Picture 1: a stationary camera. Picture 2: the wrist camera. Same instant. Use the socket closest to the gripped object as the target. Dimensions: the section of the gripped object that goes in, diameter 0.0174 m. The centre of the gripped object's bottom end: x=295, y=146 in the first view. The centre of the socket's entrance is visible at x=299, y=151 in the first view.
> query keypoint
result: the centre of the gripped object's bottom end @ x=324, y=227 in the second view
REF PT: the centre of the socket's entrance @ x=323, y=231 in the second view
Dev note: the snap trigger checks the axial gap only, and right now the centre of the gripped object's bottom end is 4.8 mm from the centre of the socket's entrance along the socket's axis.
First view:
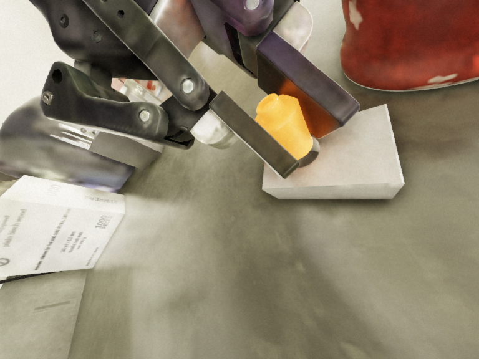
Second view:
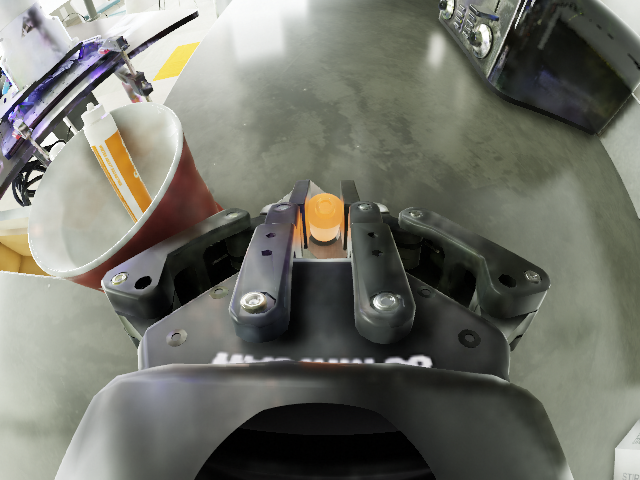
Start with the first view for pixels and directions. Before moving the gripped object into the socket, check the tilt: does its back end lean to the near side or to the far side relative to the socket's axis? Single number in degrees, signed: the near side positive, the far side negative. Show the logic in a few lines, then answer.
Leading end at x=295, y=146
20 mm back along its center line: x=276, y=119
If it were straight, that would be at x=279, y=121
The difference has a component of 3.5 px to the far side
At about 1.77 px/mm, that's 3.5 / 1.77 = 2.0 mm
Its back end leans asin(2.0 / 20) = 6° that way, so its leading end points to the near side
So: -6
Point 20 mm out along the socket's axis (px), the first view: x=284, y=128
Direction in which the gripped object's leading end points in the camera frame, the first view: [0.64, 0.39, 0.66]
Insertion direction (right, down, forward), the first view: [0.61, 0.32, 0.73]
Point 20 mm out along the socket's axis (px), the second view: x=324, y=213
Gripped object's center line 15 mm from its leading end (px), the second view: x=324, y=216
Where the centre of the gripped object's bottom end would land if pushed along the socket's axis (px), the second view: x=323, y=231
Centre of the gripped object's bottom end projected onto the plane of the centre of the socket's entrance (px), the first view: x=298, y=151
